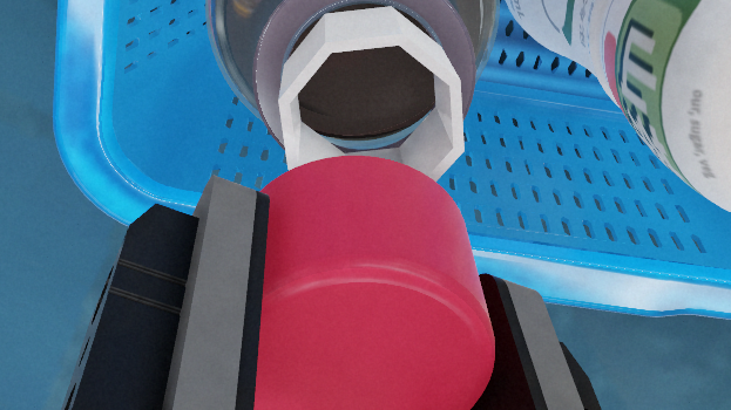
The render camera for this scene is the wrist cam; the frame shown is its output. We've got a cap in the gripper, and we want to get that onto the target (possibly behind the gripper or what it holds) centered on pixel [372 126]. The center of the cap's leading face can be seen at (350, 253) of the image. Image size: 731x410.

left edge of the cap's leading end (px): (235, 264)
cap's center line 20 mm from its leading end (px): (358, 371)
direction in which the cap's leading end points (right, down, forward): [-0.01, -0.54, 0.84]
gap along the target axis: 0.57 cm
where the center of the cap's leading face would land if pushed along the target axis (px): (349, 233)
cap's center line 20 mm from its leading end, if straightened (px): (357, 342)

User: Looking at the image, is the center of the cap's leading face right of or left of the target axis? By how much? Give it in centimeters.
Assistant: left, 0.46 cm

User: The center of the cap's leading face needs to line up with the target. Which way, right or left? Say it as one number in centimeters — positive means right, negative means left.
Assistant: +0.46

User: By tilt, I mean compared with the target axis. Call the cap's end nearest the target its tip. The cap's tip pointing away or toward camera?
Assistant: toward

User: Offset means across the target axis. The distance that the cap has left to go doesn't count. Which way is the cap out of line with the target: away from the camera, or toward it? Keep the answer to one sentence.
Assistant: It is out of line away from the camera.

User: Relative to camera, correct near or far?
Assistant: Near
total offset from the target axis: 1.56 cm
